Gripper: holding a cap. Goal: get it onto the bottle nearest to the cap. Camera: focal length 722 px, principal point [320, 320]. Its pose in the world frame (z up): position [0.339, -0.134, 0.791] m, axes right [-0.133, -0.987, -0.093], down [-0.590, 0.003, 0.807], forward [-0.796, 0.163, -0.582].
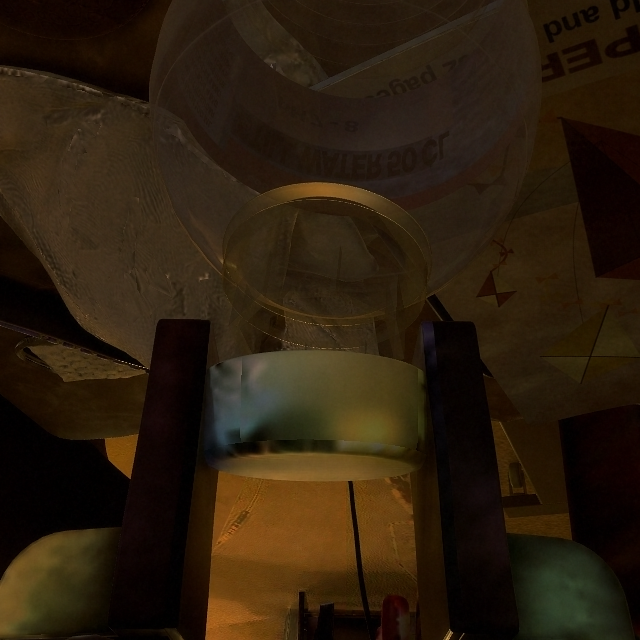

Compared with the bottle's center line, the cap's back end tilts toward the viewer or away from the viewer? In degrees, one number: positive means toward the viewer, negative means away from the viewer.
-16.1
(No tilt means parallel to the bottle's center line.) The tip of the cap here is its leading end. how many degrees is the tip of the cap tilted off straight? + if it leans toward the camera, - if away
+16.1°
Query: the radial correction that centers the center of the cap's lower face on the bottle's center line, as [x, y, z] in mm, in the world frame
[0.0, 0.3, 0.0]
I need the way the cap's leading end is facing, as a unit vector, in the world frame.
[0.29, 0.04, -0.96]
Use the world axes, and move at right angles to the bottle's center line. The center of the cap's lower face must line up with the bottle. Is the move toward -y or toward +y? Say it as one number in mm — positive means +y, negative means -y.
0.3
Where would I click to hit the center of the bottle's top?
[317, 342]
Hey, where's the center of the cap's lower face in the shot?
[315, 382]
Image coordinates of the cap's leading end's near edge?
[323, 349]
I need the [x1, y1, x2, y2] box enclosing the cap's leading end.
[201, 348, 429, 407]
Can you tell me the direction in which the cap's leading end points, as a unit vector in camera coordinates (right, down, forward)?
[0.01, -0.94, 0.33]
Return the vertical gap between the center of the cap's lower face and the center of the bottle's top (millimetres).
6.2 mm
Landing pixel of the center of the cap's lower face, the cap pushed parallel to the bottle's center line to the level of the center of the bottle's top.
[320, 342]
